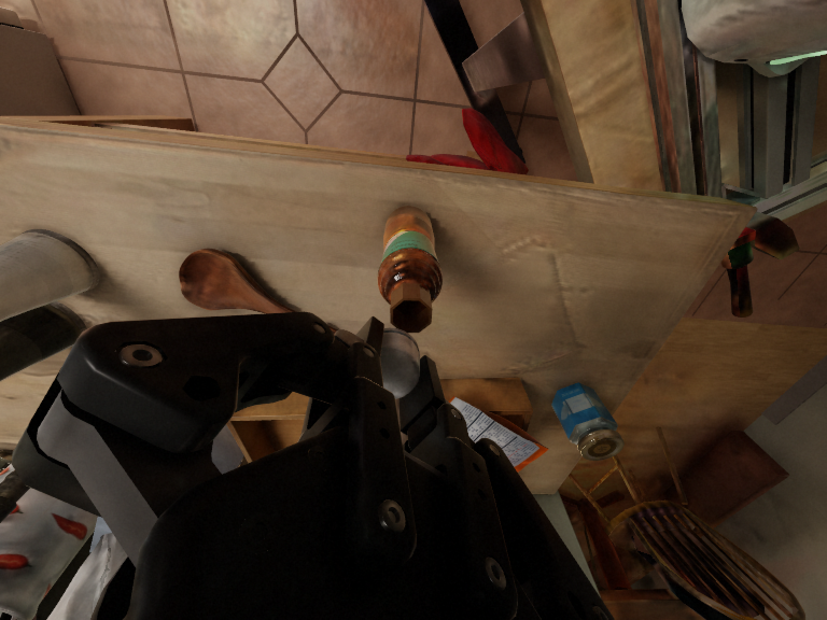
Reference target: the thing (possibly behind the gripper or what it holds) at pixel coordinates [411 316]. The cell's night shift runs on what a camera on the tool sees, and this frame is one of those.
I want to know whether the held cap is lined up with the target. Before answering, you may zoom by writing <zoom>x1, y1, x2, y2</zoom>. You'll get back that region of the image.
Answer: <zoom>310, 280, 460, 430</zoom>
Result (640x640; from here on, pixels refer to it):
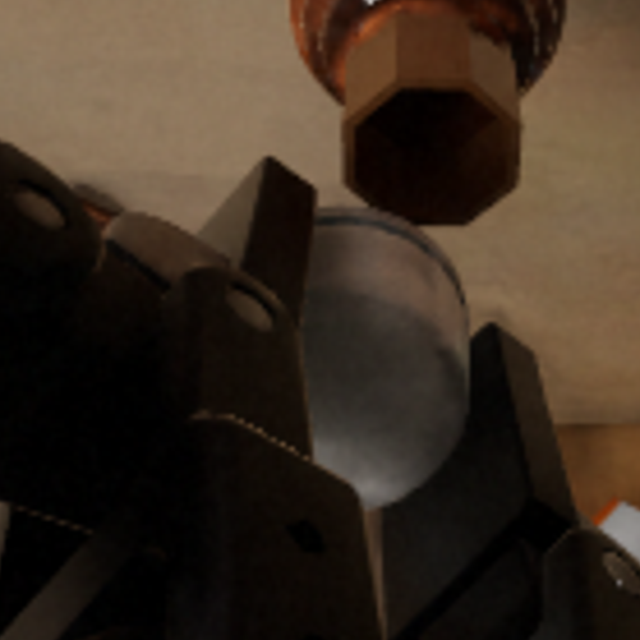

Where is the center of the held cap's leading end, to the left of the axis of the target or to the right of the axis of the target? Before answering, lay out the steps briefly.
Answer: Leading end at (344, 317), target at (431, 156)
Gap along the axis ≈ 18.0 mm
Pushed straight on, it lands at (349, 226)
Its miss has a component of 80.0 px to the left
Scale that way ≈ 7.74 px/mm
Offset = 80.0 / 7.74 = 10.3 mm
Answer: Left

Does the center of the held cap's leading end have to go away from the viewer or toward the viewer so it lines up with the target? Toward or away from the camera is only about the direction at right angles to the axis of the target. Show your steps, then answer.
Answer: Leading end at (344, 317), target at (431, 156)
Gap along the axis ≈ 18.0 mm
Pushed straight on, it lands at (349, 226)
Its miss has a component of 71.8 px away from the viewer
Scale that way ≈ 6.28 px/mm
Offset = 71.8 / 6.28 = 11.4 mm
Answer: Toward

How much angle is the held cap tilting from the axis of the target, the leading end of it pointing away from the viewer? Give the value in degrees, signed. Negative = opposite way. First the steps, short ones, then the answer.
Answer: If it were straight, the held cap would be seen about 41° from end-on
It's seen about 28° from end-on
Its back end leans 41 - 28 = 13° toward the viewer, so its leading end points away from the viewer
Answer: 13
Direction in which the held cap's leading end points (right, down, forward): [-0.05, -0.33, 0.94]
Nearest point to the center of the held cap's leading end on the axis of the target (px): (433, 244)
